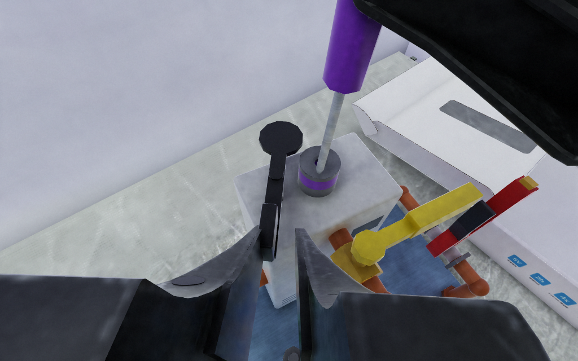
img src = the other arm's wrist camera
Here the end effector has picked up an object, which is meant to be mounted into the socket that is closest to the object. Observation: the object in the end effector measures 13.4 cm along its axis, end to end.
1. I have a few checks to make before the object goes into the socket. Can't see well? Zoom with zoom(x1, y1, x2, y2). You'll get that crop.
zoom(270, 130, 370, 230)
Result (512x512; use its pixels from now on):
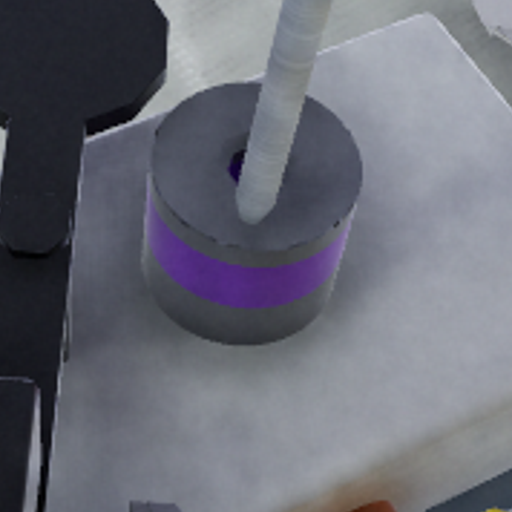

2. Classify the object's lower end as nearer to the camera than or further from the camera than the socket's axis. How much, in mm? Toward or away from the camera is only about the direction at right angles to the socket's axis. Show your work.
Bottom at (250, 216), socket at (256, 161)
Gap along the axis ≈ 0.9 mm
Pushed straight in, it lands at (249, 220)
Its miss has a component of 58.7 px nearer to the camera
Scale that way ≈ 6.19 px/mm
Offset = 58.7 / 6.19 = 9.5 mm
=> nearer, 9.5 mm

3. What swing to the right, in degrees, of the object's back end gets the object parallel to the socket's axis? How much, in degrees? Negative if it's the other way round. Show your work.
Bottom at (250, 216)
30 mm back along its center line: (291, 61)
If it were straight, that would be at (278, 58)
The difference has a component of 12.9 px to the right
At about 9.18 px/mm, that's 12.9 / 9.18 = 1.4 mm
Its back end leans asin(1.4 / 30) = 3° that way, so its bottom points to the left
=> -3
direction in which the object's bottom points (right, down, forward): [-0.06, 0.54, 0.84]
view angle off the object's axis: 36 degrees
